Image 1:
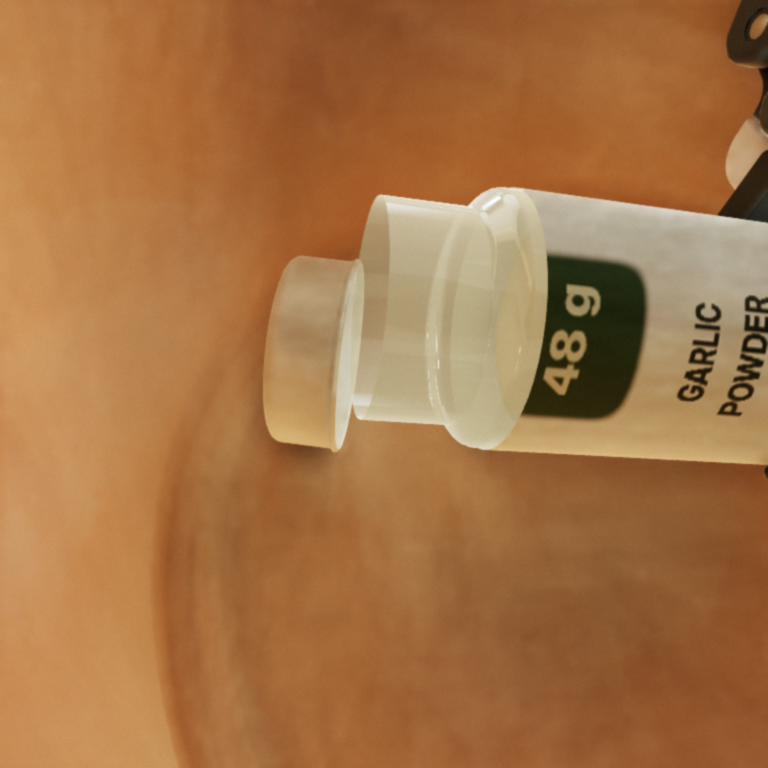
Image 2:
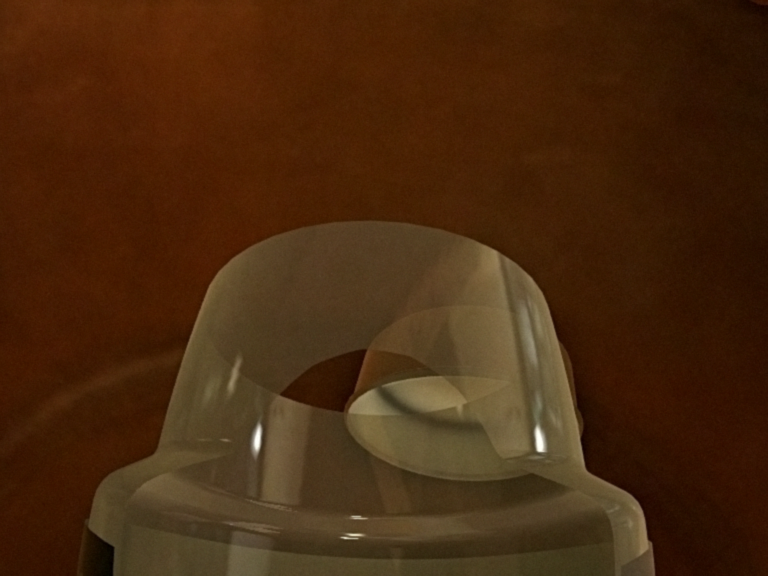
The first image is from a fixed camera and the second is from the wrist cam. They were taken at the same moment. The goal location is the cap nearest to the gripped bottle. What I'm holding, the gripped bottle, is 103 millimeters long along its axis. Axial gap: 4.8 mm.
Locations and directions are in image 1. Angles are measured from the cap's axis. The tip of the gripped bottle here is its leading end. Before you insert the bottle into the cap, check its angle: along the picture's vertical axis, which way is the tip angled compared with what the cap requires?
Down
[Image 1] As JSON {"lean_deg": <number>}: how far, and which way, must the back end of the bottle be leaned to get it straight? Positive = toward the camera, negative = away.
{"lean_deg": 13}
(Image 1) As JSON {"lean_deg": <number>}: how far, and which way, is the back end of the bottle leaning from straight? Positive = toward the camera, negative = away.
{"lean_deg": -13}
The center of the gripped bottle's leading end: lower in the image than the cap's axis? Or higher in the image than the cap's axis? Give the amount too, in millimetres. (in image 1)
higher, 9.0 mm
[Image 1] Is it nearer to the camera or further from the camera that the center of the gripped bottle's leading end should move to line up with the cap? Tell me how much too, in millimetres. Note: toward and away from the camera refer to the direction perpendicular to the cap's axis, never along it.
further, 28.5 mm
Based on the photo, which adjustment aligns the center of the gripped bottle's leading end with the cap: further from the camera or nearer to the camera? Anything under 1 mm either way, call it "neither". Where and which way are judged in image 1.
further
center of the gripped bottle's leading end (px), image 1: (366, 309)
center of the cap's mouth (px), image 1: (349, 356)
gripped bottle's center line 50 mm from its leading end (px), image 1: (643, 335)
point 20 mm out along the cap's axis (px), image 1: (443, 368)
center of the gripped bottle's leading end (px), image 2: (374, 356)
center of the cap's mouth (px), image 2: (461, 440)
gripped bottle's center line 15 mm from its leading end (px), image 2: (369, 503)
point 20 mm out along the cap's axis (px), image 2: (445, 557)
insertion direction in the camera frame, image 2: [0.20, -0.66, 0.73]
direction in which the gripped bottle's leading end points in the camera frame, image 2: [0.02, -0.77, 0.64]
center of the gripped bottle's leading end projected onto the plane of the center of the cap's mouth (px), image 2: (384, 322)
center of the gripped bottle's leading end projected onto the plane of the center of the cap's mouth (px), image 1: (337, 305)
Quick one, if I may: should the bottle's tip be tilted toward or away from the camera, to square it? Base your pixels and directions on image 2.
Away
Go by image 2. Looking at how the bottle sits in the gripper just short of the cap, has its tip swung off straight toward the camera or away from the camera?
Its tip has swung 9° toward the camera.
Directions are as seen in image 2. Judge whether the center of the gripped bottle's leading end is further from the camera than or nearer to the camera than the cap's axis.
nearer
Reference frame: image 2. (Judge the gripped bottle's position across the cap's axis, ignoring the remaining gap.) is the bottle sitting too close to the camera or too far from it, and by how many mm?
too close to the camera, 27.1 mm
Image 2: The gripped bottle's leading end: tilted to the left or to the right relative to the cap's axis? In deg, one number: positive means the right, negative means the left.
-10
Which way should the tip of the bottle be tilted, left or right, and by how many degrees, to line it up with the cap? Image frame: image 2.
Right, 10 degrees
